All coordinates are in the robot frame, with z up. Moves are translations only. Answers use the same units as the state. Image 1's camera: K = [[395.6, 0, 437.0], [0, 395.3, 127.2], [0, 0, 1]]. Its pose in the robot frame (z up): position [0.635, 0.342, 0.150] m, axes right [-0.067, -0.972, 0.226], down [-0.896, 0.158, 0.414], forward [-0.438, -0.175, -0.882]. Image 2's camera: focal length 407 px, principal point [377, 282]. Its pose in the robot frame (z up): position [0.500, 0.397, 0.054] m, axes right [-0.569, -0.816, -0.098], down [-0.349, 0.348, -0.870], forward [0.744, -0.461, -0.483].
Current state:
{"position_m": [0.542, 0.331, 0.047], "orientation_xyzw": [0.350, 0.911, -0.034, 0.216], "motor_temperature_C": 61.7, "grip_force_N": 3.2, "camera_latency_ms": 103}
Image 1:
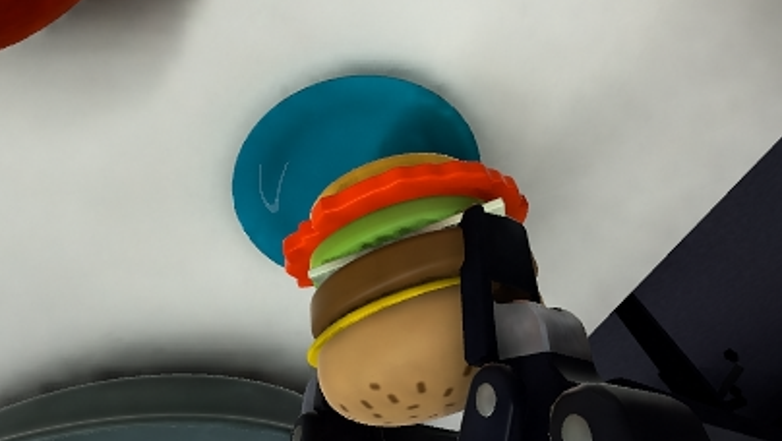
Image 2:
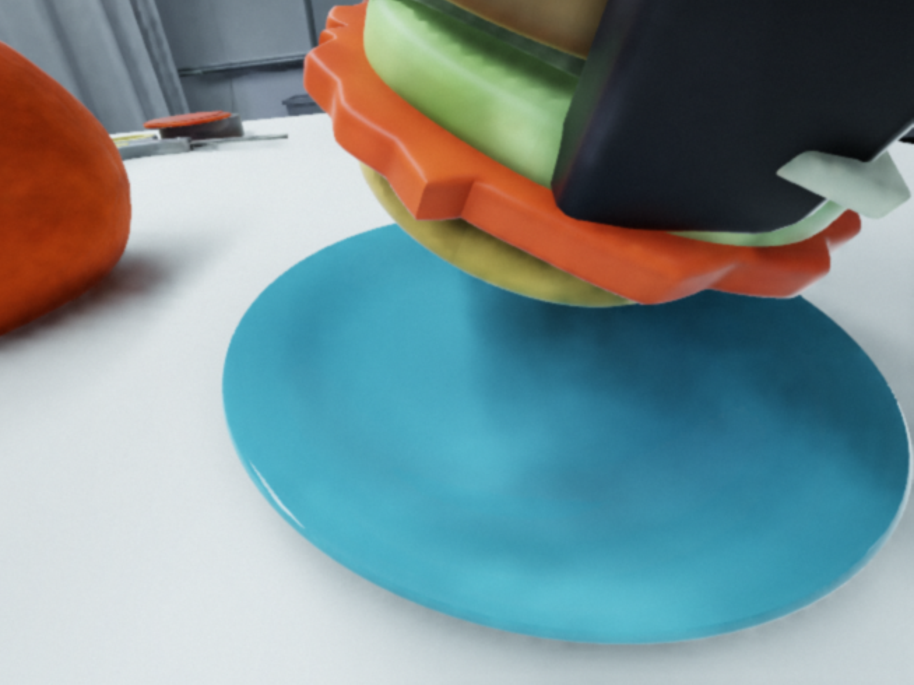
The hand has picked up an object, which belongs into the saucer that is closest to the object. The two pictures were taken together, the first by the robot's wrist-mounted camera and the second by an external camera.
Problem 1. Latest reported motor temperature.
61.7 C

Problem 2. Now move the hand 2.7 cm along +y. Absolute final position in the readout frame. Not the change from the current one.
[0.542, 0.358, 0.047]
